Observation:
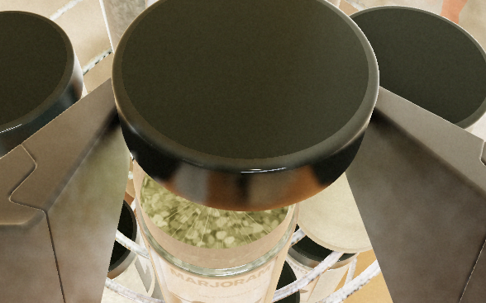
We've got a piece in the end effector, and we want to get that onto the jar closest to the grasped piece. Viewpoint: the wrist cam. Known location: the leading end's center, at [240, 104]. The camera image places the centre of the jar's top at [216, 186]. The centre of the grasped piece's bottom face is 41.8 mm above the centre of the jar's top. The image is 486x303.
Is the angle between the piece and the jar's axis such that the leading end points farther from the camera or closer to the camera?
closer

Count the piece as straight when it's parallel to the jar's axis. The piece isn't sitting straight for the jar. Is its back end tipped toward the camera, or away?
Away

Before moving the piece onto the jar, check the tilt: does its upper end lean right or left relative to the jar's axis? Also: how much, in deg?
right, 1°

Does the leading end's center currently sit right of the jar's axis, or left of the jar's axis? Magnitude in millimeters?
right, 5 mm

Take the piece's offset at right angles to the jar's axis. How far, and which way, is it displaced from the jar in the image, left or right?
5 mm right

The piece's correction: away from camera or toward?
Away from the camera.

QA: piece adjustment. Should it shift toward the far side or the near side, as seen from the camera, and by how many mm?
Far side, 3 mm

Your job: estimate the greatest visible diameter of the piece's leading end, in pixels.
244 px

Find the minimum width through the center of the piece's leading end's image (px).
188 px

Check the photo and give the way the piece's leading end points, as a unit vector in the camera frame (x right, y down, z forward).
[0.03, 0.64, 0.77]

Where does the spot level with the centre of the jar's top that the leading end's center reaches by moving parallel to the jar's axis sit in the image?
[235, 197]

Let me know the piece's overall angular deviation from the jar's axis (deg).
5°
